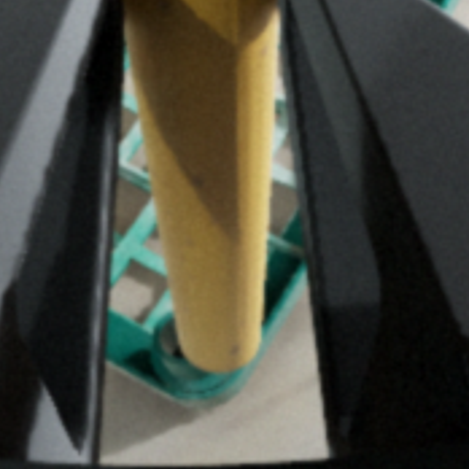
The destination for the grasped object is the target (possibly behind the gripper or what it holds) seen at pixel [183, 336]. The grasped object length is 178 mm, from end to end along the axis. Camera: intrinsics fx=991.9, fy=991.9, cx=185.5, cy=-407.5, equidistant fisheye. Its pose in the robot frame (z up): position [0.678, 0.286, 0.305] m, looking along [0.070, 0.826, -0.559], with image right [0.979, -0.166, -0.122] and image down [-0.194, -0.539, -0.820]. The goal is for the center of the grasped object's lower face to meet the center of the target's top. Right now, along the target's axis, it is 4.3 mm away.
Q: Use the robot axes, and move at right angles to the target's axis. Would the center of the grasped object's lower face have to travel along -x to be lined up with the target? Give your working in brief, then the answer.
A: Move right ≈ -9.3 mm, along [0.99, -0.17, 0.00]
Move toward the bottom of the picture ≈ -1.6 mm, along [-0.17, -0.99, 0.00]
x: -9.3 × 0.99 + -1.6 × -0.17 = -8.9 mm
Final answer: Yes

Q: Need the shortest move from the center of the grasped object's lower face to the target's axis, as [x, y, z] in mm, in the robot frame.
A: [-8.9, 3.1, 0.0]

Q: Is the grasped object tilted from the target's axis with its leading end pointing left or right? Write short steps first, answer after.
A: Leading end at (219, 337)
50 mm back along its center line: (215, 273)
If it were straight, that would be at (196, 287)
The difference has a component of 19.8 px right
At about 4.98 px/mm, that's 19.8 / 4.98 = 4.0 mm
Its upper end leans asin(4.0 / 50) = 5° that way, so its leading end points left
Final answer: Left

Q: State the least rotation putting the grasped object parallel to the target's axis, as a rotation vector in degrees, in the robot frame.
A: [3, -5, 0]

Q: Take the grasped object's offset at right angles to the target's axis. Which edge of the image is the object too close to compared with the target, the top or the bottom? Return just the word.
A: bottom

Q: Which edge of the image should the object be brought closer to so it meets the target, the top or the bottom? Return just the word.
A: top
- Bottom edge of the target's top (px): (183, 365)
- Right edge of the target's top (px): (215, 335)
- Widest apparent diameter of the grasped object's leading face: 81 px
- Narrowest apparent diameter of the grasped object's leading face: 71 px
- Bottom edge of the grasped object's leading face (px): (220, 373)
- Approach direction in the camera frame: [0.12, 0.82, 0.56]
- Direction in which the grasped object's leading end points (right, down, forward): [0.04, 0.86, 0.51]
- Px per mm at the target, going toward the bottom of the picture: 3.6
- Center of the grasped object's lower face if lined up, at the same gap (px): (181, 332)
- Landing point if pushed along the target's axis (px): (221, 341)
